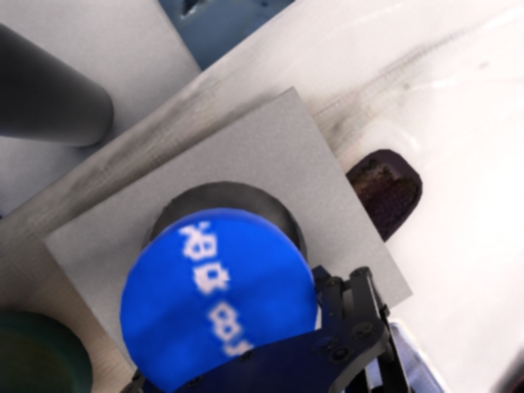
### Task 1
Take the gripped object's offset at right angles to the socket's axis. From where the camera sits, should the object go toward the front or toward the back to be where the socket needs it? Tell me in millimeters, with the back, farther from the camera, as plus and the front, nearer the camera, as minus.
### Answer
-8.1 mm
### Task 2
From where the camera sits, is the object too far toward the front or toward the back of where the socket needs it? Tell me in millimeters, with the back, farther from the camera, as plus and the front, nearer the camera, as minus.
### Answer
+8.1 mm
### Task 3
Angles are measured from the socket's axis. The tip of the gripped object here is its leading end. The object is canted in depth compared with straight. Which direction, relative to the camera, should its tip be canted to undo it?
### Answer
Away from the camera
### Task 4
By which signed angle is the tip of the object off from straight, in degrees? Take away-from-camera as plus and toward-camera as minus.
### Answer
-2°
